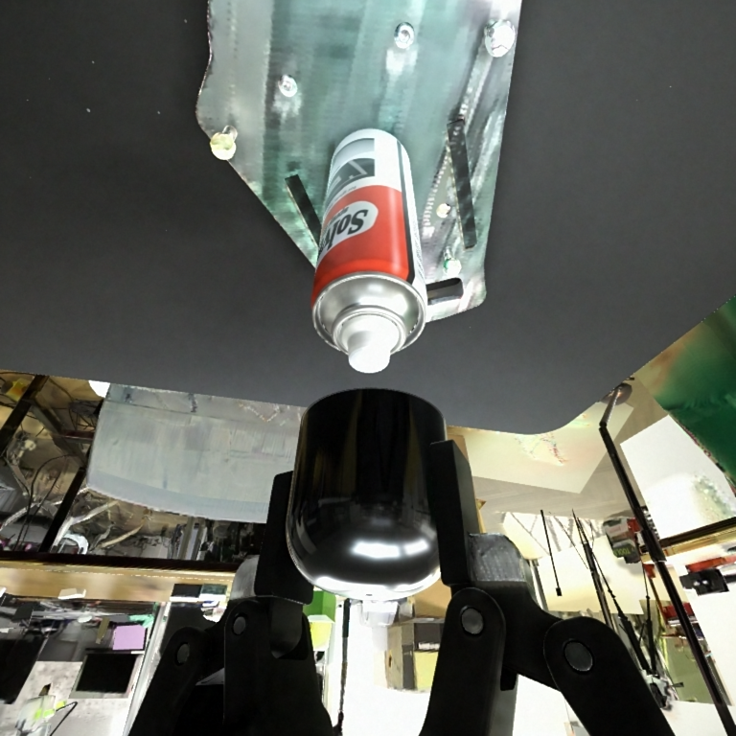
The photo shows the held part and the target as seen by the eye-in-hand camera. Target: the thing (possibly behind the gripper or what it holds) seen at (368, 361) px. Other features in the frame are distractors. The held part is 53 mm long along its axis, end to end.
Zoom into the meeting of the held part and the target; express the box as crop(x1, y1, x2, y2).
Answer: crop(210, 300, 540, 630)
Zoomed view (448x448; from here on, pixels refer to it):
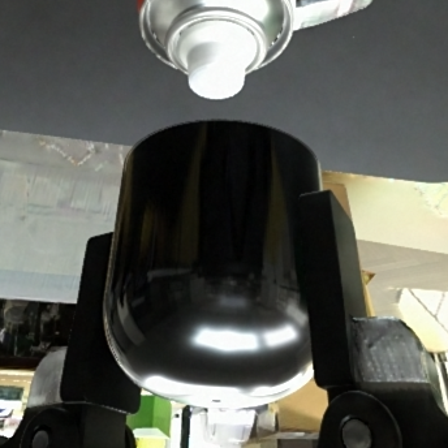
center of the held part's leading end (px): (221, 176)
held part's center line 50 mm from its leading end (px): (217, 386)
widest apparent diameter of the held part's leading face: 197 px
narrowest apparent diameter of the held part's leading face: 100 px
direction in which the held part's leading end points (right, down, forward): [0.03, -0.77, 0.63]
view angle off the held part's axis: 60°
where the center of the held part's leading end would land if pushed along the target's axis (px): (221, 93)
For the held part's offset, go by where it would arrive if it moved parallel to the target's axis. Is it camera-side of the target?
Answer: No.
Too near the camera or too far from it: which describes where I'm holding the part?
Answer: Too far from it.
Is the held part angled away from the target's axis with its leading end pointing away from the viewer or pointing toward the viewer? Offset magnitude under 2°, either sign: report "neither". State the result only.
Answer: neither
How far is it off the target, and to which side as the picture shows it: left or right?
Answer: 1.8 mm to the right
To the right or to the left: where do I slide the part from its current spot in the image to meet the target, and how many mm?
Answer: To the left, 1.8 mm
